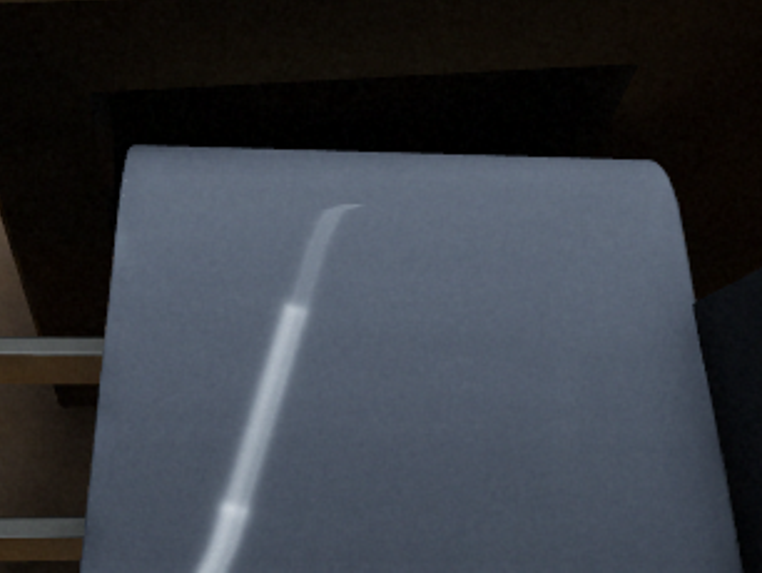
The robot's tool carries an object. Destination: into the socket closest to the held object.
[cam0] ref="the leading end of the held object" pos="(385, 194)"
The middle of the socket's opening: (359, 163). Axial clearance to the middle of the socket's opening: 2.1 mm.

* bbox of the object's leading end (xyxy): [130, 128, 653, 249]
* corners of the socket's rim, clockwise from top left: (88, 92), (639, 63), (564, 216), (113, 250)
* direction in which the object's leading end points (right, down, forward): [-0.05, -0.80, 0.59]
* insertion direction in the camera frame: [-0.14, -0.81, 0.57]
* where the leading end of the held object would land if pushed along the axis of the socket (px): (382, 172)
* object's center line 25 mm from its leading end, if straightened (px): (424, 500)
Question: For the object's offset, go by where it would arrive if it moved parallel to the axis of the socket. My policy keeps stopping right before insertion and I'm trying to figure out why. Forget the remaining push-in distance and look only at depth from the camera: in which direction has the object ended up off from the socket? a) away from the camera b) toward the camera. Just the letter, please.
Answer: a
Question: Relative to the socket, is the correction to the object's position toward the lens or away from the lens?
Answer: Toward the lens
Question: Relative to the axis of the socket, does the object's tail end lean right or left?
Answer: left
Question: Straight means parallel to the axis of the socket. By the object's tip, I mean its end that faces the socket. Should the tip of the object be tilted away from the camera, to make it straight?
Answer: No
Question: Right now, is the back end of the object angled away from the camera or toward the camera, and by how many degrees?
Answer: Toward the camera, 2 degrees
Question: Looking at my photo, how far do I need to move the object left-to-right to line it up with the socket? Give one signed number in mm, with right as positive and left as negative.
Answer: -1.8 mm
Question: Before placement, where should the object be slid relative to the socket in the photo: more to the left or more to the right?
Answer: It should be slid more to the left.
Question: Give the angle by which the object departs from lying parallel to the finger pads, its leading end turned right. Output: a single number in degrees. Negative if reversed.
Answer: 0
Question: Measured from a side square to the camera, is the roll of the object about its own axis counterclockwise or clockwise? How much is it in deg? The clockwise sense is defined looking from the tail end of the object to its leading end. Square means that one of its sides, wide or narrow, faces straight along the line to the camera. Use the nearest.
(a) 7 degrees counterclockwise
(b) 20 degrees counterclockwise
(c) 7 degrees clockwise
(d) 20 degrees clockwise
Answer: c
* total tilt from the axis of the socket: 6 degrees
